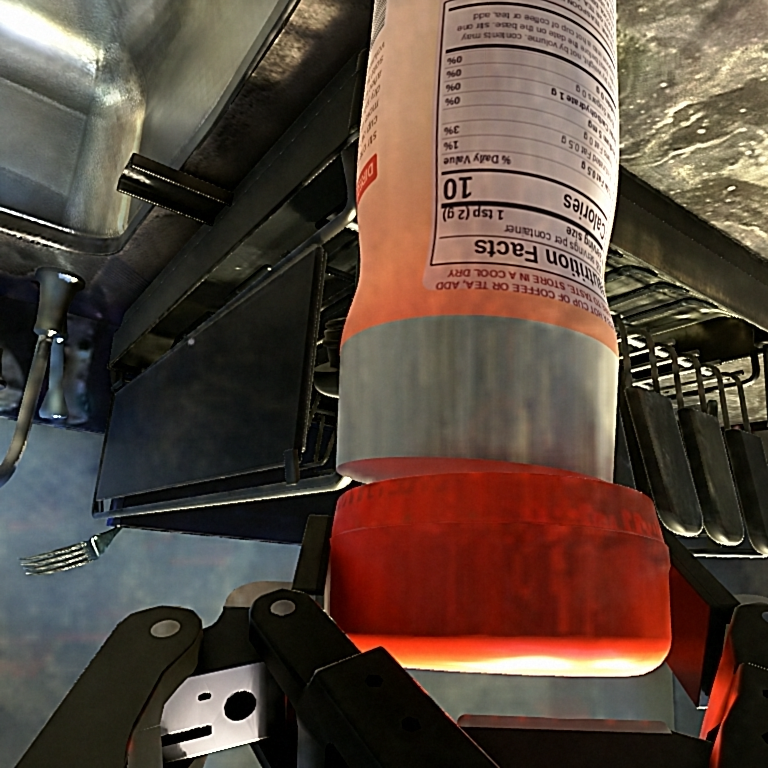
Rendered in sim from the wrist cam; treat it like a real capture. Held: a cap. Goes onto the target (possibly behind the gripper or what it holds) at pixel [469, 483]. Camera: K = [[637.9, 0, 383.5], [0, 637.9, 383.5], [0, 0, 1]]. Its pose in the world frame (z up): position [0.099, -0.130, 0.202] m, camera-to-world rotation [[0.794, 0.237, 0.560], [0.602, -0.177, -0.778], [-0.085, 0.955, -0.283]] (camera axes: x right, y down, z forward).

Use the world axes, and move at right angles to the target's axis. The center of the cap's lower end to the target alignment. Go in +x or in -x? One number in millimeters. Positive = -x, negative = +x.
0.3
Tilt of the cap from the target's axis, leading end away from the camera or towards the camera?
Away
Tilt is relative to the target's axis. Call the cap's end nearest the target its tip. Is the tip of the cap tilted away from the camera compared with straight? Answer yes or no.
yes
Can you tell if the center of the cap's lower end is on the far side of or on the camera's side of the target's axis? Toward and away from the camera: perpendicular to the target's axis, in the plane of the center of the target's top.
Camera's side
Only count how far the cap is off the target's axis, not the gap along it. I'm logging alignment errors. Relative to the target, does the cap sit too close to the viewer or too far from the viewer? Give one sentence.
It sits too close to the viewer.
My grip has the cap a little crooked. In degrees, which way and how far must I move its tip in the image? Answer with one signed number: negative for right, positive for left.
-3°
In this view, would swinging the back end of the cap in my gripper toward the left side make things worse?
No
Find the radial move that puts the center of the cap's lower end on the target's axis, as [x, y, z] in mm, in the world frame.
[-0.3, -6.8, 0.0]
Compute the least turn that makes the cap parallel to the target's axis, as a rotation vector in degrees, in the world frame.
[6, 1, 0]
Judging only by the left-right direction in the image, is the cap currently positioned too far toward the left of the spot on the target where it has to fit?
No
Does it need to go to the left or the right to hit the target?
left
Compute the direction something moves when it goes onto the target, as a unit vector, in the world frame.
[0.00, 0.00, -1.00]
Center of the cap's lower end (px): [489, 507]
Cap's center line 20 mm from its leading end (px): [491, 597]
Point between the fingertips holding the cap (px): [477, 541]
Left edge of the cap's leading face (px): [339, 505]
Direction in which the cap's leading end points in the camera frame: [0.04, -0.93, 0.36]
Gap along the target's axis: 6.2 mm
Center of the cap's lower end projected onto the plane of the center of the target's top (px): [490, 481]
